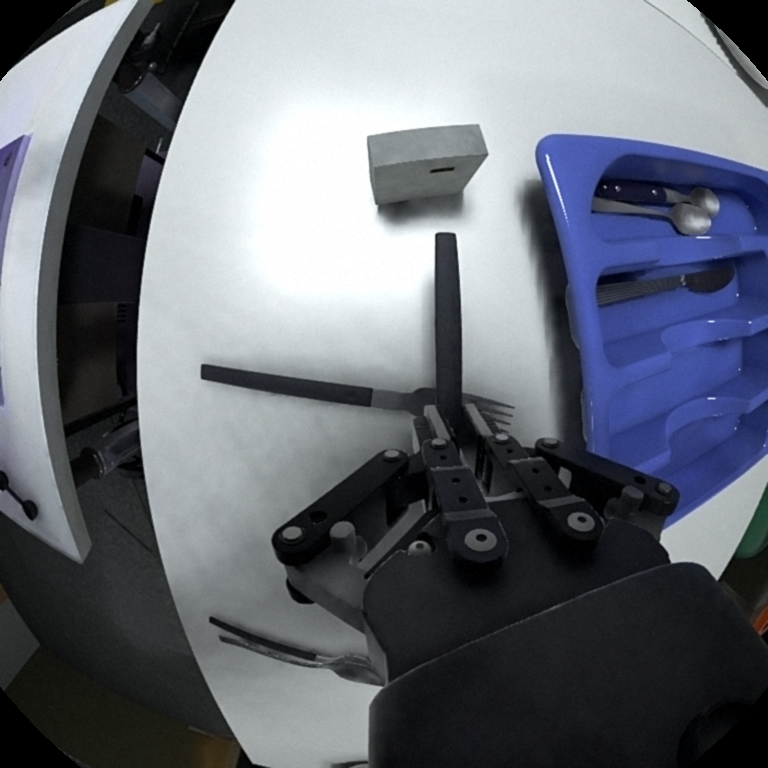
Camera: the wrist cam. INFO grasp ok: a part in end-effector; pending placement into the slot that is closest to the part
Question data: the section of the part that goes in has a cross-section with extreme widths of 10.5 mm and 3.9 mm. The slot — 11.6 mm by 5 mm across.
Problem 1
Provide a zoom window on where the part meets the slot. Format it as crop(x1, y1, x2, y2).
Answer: crop(300, 130, 500, 330)
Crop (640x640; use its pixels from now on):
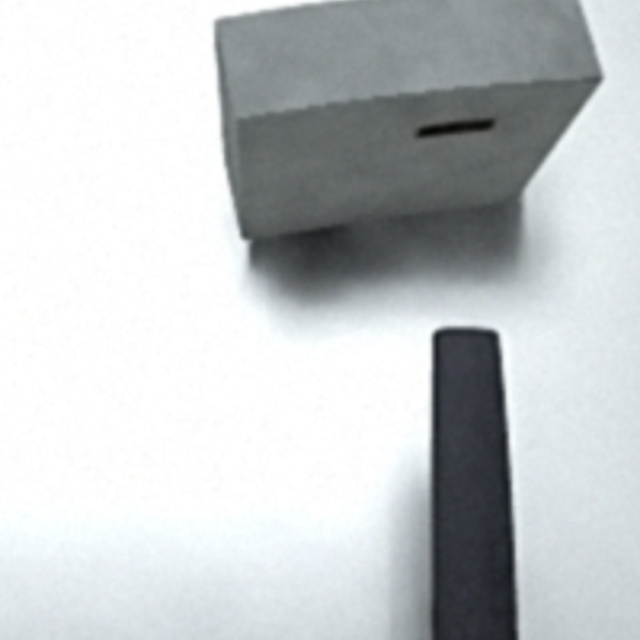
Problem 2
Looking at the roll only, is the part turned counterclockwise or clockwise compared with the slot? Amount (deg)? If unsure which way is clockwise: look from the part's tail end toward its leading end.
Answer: clockwise, 1°
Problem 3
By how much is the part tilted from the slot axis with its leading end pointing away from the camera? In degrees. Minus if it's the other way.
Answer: -1
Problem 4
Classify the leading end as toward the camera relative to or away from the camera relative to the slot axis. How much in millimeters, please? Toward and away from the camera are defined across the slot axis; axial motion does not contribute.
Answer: toward, 5 mm
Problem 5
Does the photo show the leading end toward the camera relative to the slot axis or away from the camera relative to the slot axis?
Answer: toward
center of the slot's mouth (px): [455, 127]
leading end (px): [465, 327]
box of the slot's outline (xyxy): [416, 119, 494, 137]
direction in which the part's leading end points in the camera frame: [-0.04, -0.96, -0.27]
